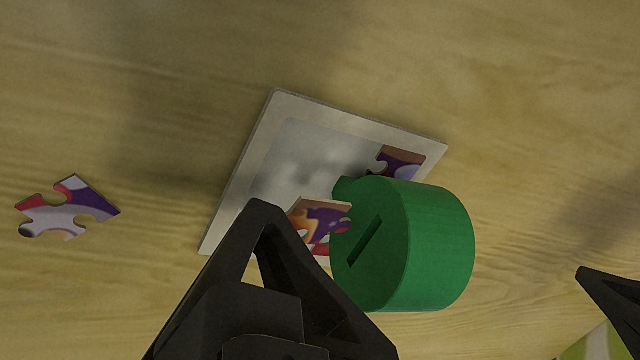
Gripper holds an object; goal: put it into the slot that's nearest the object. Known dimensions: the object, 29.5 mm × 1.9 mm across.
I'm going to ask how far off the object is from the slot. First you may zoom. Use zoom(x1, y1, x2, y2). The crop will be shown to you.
zoom(220, 140, 380, 300)
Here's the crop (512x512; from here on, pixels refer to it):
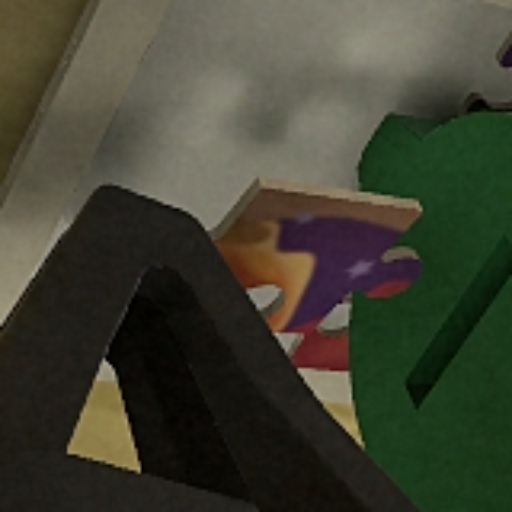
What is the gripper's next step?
Tilt the object's back end 11° farther from the camera, pivoting on its leading end. Twist it 5° counterclockwise, as seen from its back end. Move the object 6.9 mm down in the image and 3.6 mm closer to the camera. Then guide it straight in.
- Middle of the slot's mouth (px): (459, 325)
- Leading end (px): (413, 275)
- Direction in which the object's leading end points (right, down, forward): [0.75, 0.14, 0.64]
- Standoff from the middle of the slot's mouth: 6.6 mm
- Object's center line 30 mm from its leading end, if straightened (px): (236, 257)
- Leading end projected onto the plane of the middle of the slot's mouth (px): (448, 278)
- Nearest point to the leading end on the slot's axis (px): (422, 322)
